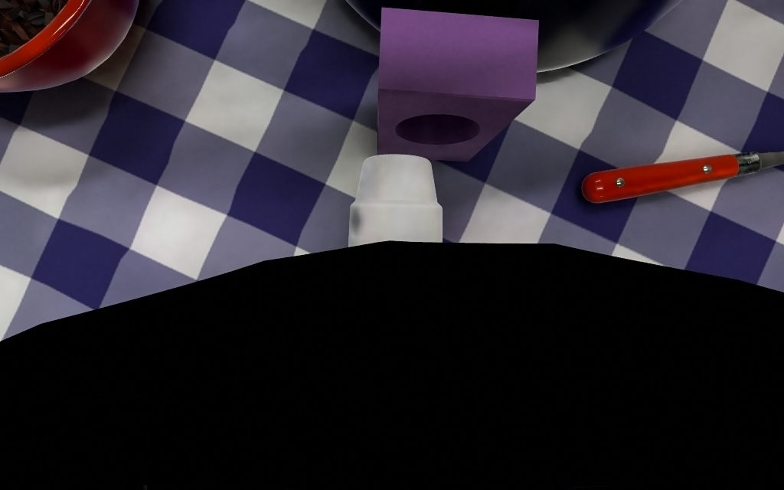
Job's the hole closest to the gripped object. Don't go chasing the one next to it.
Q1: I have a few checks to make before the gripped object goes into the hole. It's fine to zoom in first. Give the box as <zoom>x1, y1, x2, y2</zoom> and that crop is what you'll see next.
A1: <zoom>220, 10, 540, 330</zoom>
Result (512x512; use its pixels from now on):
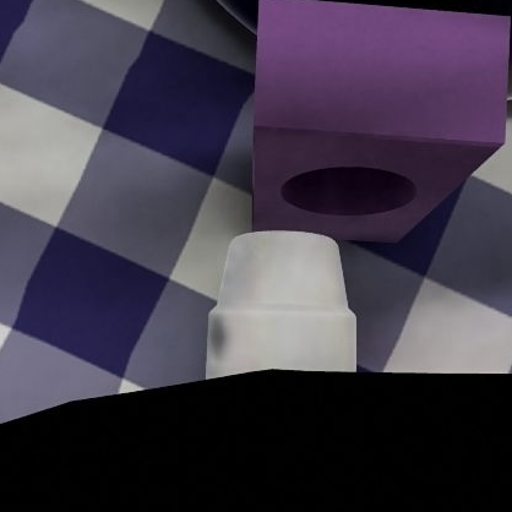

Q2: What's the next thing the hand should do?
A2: Swing the gripped object's tail end 5° toward the viewer, pivoting on its leading end. Move the gripped object 16.7 mm to the right and 7.5 mm away from the viewer. Then slide it straight in.
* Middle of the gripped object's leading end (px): [284, 238]
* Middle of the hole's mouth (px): [347, 194]
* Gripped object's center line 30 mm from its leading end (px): [281, 350]
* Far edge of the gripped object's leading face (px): [286, 246]
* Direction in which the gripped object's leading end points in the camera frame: [0.02, -1.00, -0.09]
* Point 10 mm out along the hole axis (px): [346, 230]
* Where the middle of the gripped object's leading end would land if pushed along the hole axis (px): [286, 182]
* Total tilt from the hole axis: 6°
